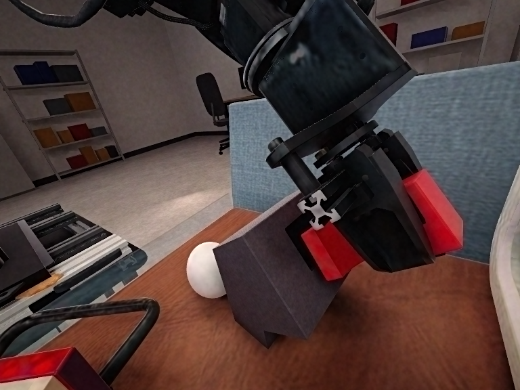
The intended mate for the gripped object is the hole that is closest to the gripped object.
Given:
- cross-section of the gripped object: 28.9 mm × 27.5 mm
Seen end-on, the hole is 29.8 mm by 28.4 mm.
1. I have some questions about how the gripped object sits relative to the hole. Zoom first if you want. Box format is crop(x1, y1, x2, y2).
crop(250, 100, 510, 360)
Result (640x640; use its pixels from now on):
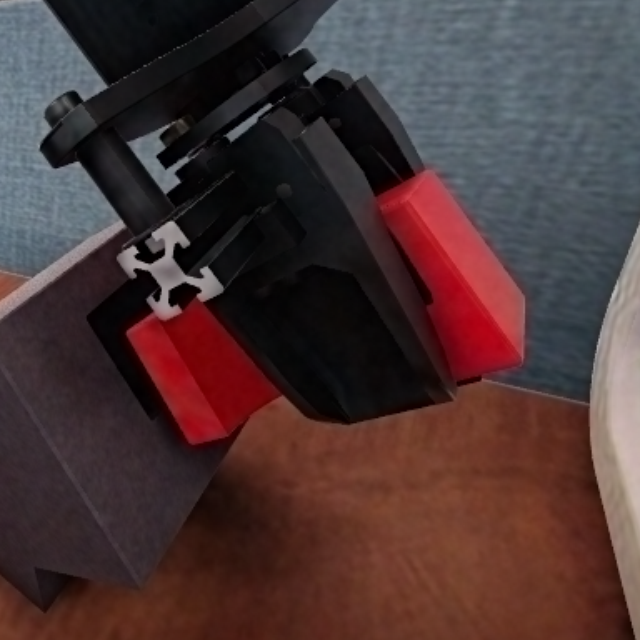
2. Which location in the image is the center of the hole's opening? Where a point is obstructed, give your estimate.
x=151, y=335
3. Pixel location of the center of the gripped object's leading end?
x=185, y=361
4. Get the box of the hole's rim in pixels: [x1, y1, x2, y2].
[84, 260, 209, 422]
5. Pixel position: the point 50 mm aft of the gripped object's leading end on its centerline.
x=407, y=277
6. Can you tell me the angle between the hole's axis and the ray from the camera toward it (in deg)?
47.0°
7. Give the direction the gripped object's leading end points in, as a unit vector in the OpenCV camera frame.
[-0.57, 0.46, 0.69]
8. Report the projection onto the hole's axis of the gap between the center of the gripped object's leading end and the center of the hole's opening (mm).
5.7 mm
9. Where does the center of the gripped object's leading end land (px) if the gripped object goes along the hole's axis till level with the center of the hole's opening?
x=167, y=365
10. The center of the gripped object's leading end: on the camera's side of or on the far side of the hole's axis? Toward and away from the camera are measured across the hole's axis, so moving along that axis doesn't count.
far side
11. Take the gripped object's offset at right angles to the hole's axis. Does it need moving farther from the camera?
No.
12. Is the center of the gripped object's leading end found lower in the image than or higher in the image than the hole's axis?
lower
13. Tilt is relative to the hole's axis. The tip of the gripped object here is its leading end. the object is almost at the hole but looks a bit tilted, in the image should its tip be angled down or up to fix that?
its tip should be angled up.
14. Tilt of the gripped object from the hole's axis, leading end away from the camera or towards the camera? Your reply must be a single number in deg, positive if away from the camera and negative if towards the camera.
-4.8
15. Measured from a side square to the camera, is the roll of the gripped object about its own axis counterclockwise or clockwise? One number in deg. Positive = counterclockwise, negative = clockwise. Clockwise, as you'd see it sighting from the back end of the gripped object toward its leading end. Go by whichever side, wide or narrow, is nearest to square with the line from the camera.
12.3
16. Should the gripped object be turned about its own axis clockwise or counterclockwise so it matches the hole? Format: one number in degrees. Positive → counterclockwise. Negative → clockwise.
7.9
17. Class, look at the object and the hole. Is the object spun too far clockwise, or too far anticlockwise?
clockwise
